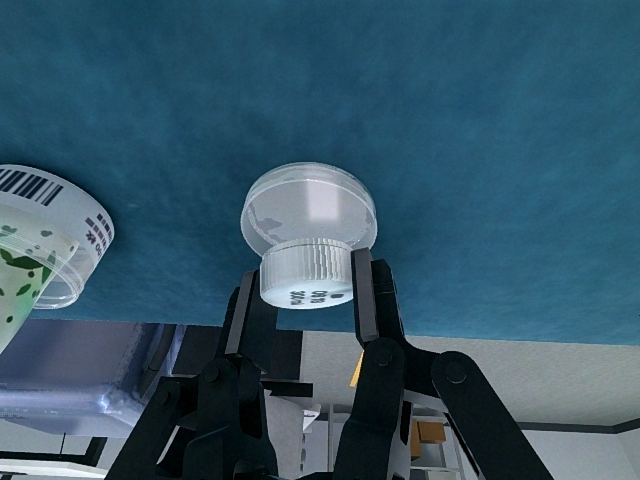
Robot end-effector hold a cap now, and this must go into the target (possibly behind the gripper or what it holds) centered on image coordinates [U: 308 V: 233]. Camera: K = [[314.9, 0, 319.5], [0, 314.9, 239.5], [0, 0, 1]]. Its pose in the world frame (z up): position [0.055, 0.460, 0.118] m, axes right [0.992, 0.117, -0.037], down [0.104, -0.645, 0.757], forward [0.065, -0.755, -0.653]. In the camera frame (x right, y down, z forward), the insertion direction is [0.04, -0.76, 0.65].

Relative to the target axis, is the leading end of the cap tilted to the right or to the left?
Left
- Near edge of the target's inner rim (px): (312, 181)
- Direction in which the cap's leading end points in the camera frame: [-0.07, -0.90, 0.44]
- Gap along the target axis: 11 mm
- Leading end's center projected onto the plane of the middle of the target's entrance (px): (310, 238)
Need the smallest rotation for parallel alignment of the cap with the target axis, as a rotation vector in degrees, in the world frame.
[-14, -8, 0]
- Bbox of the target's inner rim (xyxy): [243, 181, 375, 271]
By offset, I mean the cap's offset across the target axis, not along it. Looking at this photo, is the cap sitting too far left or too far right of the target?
It's sitting too far right.
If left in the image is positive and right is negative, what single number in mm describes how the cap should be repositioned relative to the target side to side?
+1 mm
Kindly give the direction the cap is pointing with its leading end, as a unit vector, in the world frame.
[-0.14, 0.24, -0.96]
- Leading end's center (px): (308, 257)
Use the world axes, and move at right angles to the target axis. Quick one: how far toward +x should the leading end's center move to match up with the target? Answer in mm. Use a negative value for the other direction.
-1
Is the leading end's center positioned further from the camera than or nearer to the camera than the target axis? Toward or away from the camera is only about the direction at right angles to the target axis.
Further
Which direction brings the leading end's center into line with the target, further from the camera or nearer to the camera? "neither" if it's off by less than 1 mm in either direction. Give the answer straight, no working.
Nearer
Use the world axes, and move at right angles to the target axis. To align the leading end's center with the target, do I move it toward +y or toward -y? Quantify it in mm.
+y, 3 mm
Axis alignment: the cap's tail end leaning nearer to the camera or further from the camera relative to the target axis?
Further
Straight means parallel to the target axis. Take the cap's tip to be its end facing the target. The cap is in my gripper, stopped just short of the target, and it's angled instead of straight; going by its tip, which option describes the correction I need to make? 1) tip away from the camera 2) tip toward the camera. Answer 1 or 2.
1
